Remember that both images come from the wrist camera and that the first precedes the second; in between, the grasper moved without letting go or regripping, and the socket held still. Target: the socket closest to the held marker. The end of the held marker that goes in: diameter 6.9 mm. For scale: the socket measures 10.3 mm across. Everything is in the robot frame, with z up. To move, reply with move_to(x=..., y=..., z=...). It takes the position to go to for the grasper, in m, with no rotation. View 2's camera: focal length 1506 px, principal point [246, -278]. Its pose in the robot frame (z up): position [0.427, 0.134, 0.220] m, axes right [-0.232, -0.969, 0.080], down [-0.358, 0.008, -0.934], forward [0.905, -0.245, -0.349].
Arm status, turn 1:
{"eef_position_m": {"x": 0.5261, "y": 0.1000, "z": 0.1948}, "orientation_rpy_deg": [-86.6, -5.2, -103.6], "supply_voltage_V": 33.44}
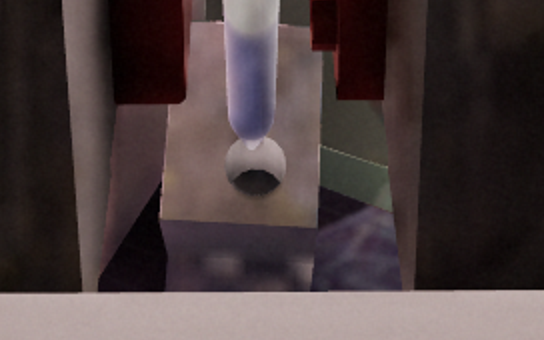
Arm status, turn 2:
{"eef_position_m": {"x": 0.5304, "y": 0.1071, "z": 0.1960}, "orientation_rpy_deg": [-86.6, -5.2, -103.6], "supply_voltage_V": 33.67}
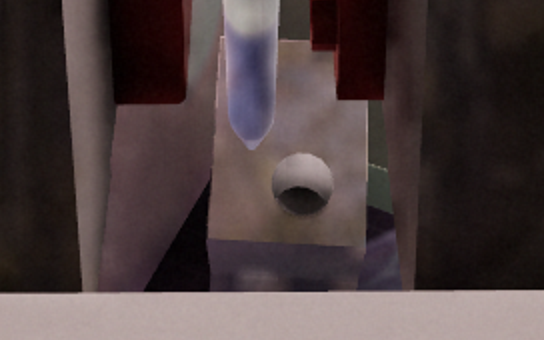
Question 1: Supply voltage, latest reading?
33.67 V

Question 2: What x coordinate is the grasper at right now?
0.5304

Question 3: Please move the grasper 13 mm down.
move_to(x=0.5304, y=0.1071, z=0.1830)

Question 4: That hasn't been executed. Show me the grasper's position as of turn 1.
{"x": 0.5261, "y": 0.1000, "z": 0.1948}

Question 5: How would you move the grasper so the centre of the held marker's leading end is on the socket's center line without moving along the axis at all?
move_to(x=0.5271, y=0.0993, z=0.1957)
